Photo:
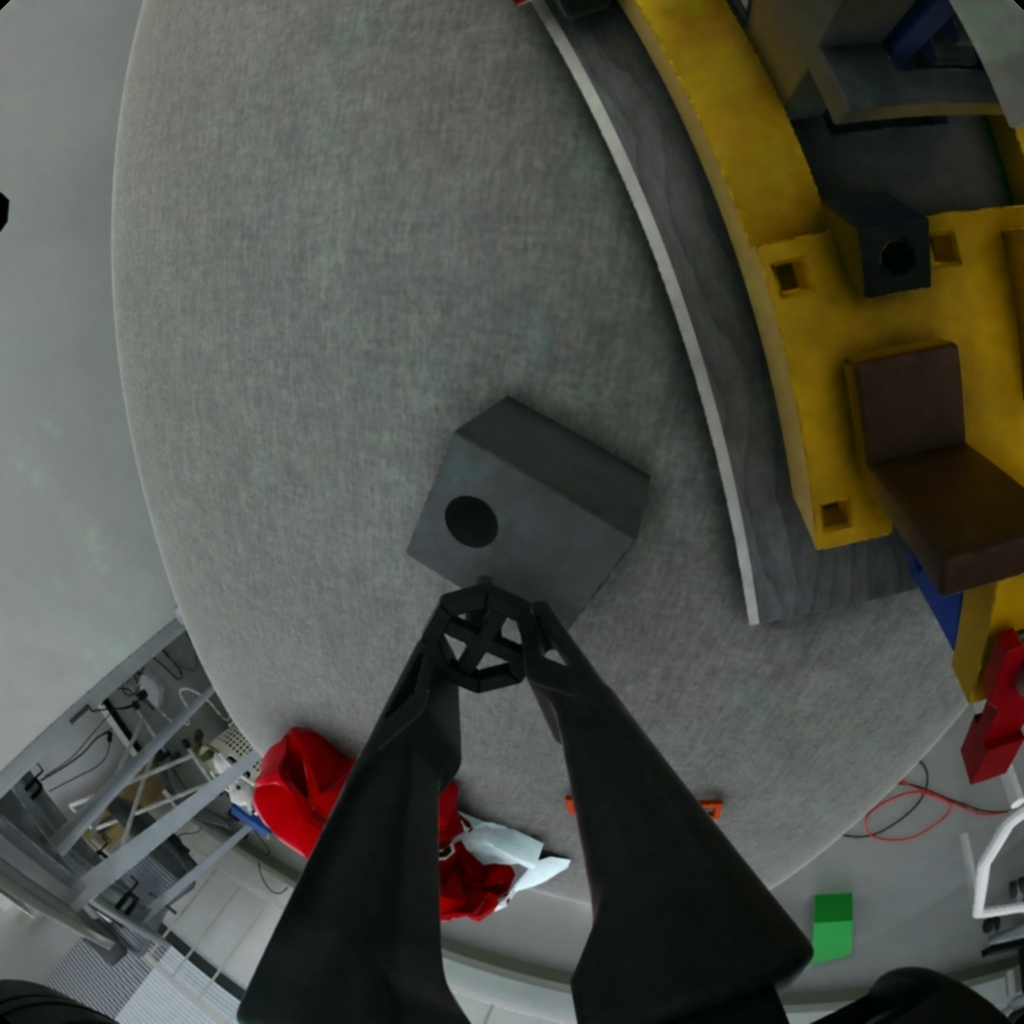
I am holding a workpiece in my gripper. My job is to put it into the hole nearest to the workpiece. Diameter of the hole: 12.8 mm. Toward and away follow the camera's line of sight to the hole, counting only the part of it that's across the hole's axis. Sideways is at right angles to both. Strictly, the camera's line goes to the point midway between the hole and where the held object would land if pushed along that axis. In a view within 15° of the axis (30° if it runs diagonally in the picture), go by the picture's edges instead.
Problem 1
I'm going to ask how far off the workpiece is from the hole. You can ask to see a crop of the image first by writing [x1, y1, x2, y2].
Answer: [350, 440, 570, 660]
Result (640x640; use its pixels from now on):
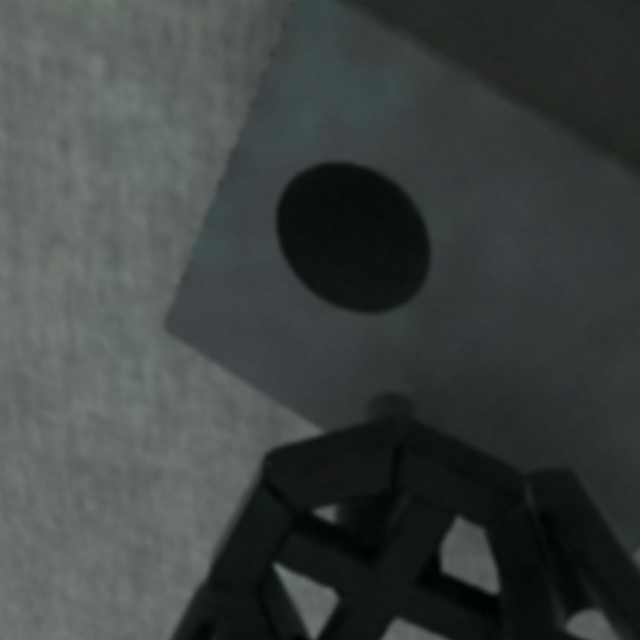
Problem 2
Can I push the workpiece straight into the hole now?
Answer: No. Swing the workpiece's back end 11.8° left and 20.3° farther from the camera, pivoting on its leading end. Shift the workpiece 10.2 mm left and 7.9 mm closer to the camera. Then slide it straight in.
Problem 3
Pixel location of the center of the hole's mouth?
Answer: [351, 239]
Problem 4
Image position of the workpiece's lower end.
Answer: [390, 406]
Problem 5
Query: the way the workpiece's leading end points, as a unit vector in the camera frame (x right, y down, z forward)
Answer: [-0.04, -0.29, 0.95]
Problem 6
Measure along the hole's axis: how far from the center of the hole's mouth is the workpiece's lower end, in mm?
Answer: 3.3 mm
